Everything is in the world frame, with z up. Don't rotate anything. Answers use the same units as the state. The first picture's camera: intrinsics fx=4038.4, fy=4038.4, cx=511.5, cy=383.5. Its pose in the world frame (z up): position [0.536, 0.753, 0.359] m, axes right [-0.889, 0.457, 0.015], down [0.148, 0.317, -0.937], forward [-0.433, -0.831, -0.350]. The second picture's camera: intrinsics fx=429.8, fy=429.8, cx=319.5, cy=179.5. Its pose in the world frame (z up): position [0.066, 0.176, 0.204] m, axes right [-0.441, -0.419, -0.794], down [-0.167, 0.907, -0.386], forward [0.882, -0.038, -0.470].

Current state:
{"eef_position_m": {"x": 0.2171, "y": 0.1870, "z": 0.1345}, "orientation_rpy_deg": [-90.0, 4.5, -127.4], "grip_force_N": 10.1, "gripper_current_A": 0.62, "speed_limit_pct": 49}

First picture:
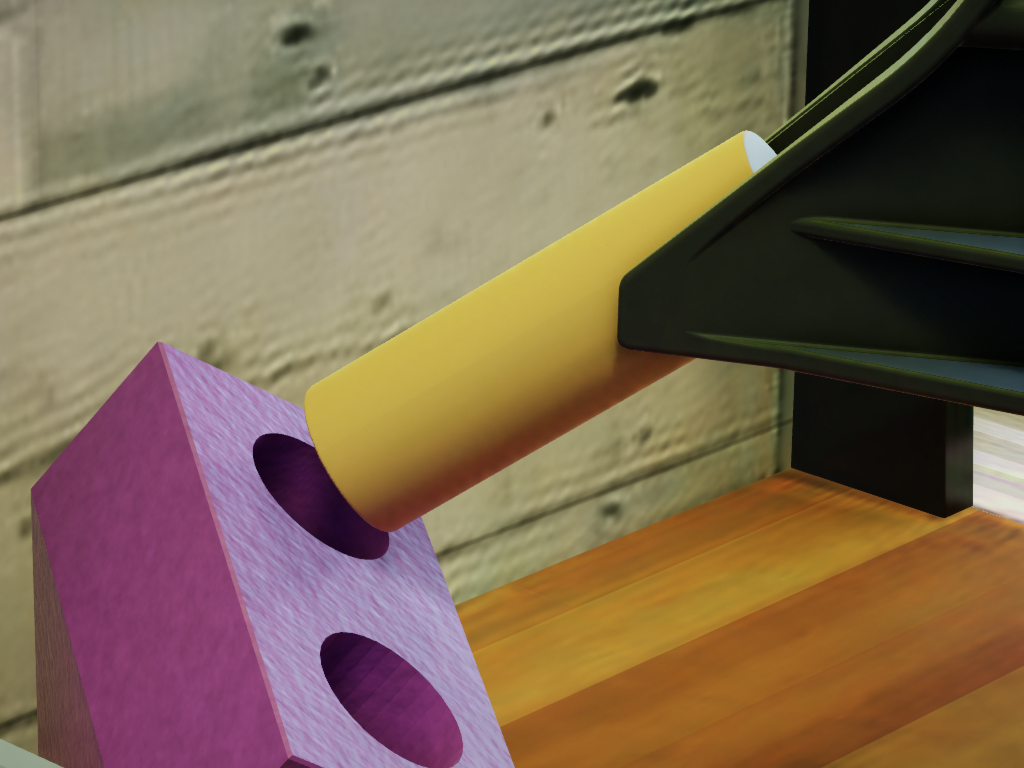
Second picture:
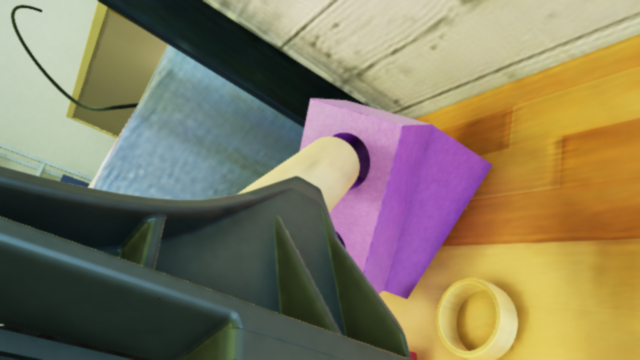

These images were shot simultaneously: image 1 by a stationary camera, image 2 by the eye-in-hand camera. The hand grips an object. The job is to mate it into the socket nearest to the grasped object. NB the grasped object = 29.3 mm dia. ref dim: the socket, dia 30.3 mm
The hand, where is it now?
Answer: {"x": 0.2171, "y": 0.1870, "z": 0.1345}

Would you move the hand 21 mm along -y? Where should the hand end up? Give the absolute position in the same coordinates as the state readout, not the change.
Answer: {"x": 0.2171, "y": 0.1660, "z": 0.1345}

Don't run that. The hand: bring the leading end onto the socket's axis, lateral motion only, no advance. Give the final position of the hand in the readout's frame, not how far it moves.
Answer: {"x": 0.2159, "y": 0.1860, "z": 0.1342}

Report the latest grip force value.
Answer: 10.1 N
